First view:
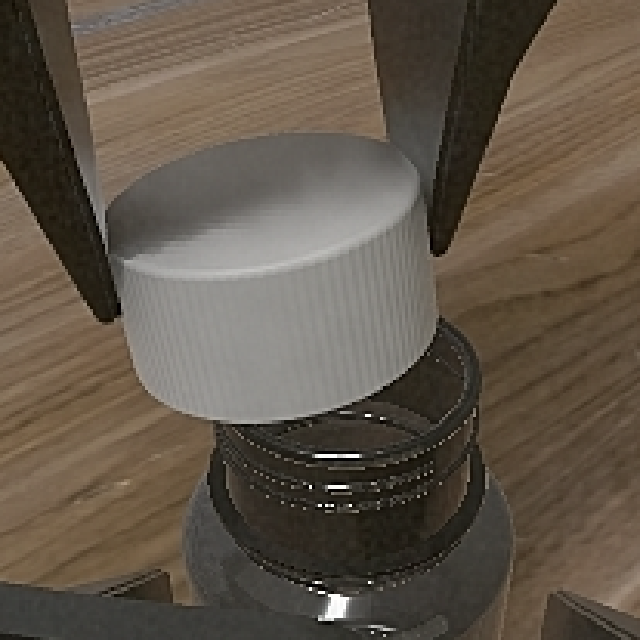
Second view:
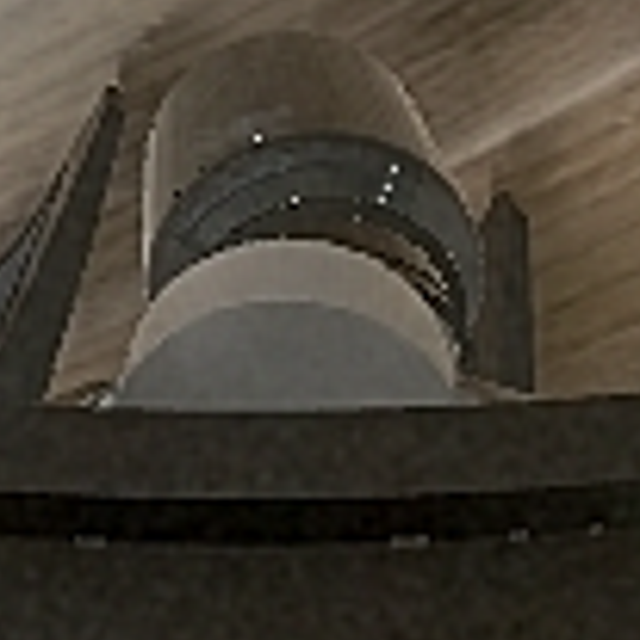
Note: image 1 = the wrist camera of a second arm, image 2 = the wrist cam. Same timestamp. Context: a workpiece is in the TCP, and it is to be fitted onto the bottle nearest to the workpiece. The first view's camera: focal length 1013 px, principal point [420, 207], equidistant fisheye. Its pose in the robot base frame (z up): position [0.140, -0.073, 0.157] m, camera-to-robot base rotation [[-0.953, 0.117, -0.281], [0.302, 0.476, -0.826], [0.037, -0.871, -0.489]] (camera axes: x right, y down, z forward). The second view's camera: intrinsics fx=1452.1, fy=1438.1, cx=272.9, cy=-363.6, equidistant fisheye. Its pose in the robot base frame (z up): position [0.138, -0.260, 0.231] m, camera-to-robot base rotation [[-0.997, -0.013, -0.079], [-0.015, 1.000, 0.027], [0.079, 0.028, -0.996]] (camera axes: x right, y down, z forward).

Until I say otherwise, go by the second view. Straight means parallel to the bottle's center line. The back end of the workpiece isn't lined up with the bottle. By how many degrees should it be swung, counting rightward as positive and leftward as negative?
+5°
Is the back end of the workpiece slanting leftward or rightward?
It slants leftward.
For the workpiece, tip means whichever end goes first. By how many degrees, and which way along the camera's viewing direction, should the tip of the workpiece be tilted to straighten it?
7° toward the camera
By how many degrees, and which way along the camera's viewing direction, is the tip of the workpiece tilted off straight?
7° away from the camera
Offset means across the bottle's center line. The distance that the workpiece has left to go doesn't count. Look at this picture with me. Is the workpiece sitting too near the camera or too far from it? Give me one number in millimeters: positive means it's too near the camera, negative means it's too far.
+5.2 mm
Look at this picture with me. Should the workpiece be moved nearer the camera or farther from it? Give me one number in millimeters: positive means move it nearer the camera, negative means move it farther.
-5.2 mm
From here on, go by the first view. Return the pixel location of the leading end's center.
[284, 329]
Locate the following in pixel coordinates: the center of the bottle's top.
[346, 364]
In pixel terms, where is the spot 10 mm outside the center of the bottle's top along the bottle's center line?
[346, 296]
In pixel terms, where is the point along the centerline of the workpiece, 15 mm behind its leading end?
[262, 219]
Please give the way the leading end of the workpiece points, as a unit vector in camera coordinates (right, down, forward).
[0.10, 0.90, 0.43]
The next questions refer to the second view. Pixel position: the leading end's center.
[289, 384]
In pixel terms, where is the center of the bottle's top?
[343, 394]
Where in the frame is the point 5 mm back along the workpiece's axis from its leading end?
[288, 403]
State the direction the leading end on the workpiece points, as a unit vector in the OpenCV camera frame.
[0.04, 0.07, 1.00]
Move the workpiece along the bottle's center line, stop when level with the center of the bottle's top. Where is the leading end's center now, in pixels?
[286, 369]
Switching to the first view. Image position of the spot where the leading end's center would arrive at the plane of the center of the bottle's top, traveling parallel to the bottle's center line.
[285, 353]
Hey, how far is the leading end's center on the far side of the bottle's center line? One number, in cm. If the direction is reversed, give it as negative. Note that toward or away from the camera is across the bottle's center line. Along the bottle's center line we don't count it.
0.25
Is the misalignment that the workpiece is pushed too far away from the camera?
Yes
